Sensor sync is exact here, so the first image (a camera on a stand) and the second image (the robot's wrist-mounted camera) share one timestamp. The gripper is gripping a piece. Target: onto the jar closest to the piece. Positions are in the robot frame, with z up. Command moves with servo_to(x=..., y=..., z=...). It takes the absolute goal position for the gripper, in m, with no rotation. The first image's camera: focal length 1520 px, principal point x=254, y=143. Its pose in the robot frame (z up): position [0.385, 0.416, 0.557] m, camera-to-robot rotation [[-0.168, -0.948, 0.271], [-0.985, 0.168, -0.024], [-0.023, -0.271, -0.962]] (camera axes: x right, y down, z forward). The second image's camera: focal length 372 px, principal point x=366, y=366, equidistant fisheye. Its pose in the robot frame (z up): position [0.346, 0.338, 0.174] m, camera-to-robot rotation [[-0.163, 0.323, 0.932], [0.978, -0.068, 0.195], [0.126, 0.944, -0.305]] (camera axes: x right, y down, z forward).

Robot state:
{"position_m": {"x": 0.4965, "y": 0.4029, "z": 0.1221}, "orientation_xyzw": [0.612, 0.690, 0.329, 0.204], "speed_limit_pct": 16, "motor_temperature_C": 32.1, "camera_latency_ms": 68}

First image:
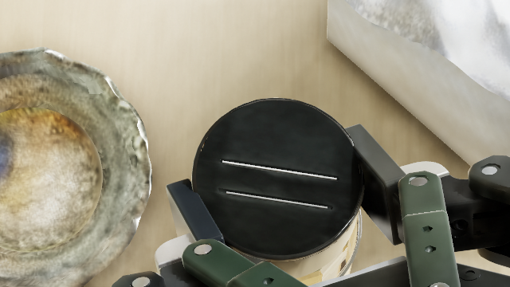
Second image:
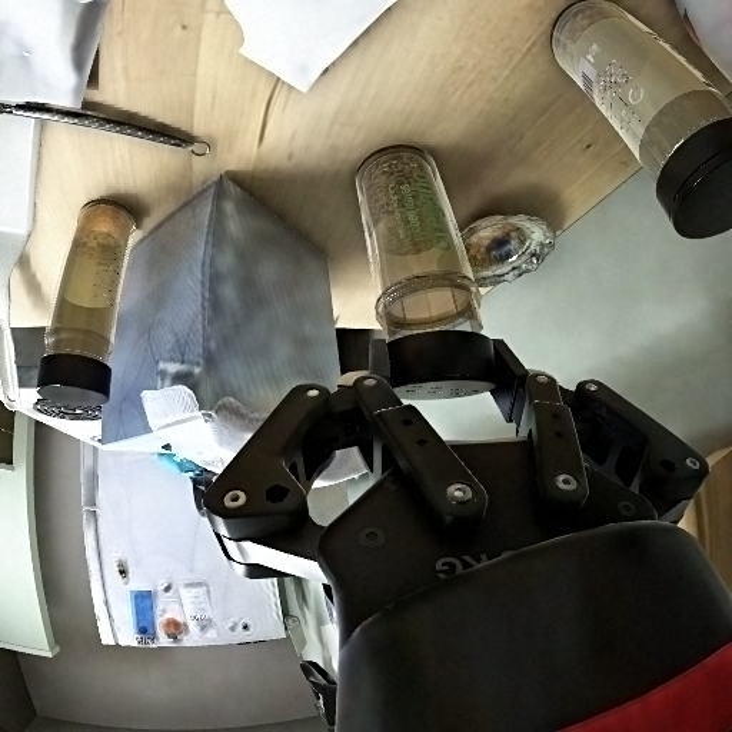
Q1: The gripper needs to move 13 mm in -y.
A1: servo_to(x=0.4965, y=0.3899, z=0.1221)
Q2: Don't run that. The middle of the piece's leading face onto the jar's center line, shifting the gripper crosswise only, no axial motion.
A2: servo_to(x=0.4929, y=0.4013, z=0.1221)
